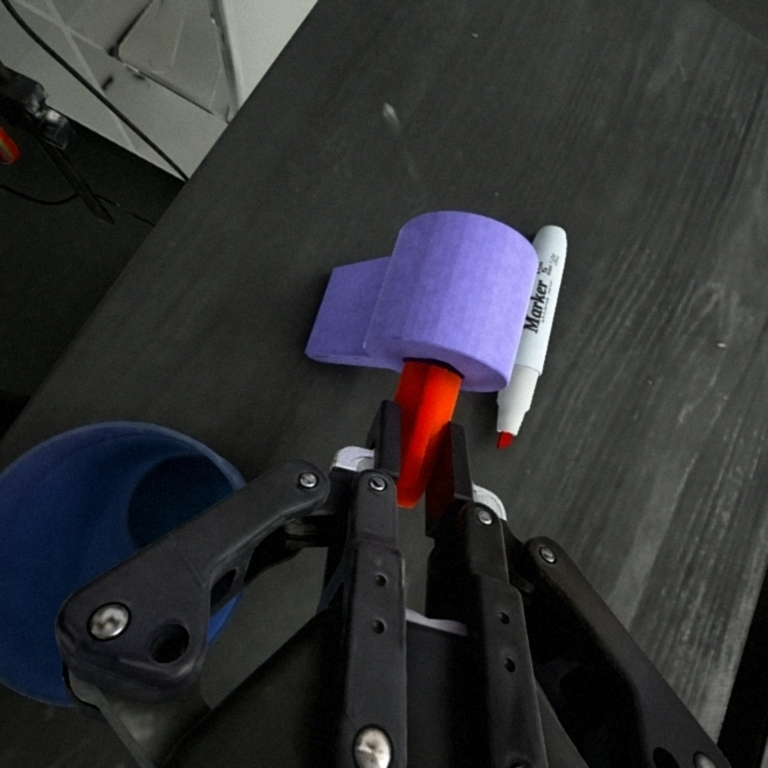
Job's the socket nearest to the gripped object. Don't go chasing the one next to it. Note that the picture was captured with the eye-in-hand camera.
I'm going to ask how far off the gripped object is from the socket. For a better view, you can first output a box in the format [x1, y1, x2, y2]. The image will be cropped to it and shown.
[300, 310, 490, 500]
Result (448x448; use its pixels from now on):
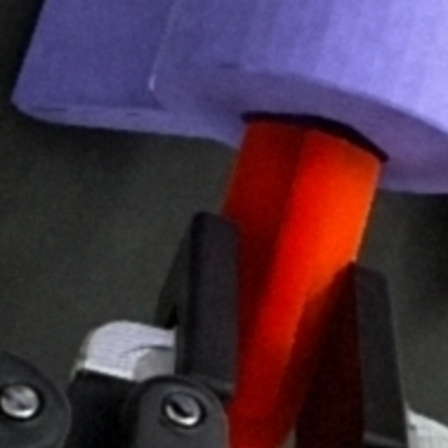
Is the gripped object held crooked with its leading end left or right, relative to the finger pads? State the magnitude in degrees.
left, 0.5 deg
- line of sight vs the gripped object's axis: 74.0 deg
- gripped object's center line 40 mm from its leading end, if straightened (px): (246, 383)
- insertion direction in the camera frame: [0.29, -0.94, 0.18]
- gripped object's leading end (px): (314, 143)
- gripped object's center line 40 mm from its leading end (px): (246, 383)
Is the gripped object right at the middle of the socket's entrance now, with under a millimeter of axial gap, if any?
yes
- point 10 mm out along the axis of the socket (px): (298, 195)
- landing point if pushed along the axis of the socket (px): (315, 139)
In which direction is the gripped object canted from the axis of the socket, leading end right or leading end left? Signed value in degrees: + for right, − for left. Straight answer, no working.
0.0
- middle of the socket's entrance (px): (315, 136)
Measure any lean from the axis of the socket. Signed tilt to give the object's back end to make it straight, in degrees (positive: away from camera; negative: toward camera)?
+1.9°
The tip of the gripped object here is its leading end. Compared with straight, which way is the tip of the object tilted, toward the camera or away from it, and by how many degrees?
Away from the camera, 1.9°
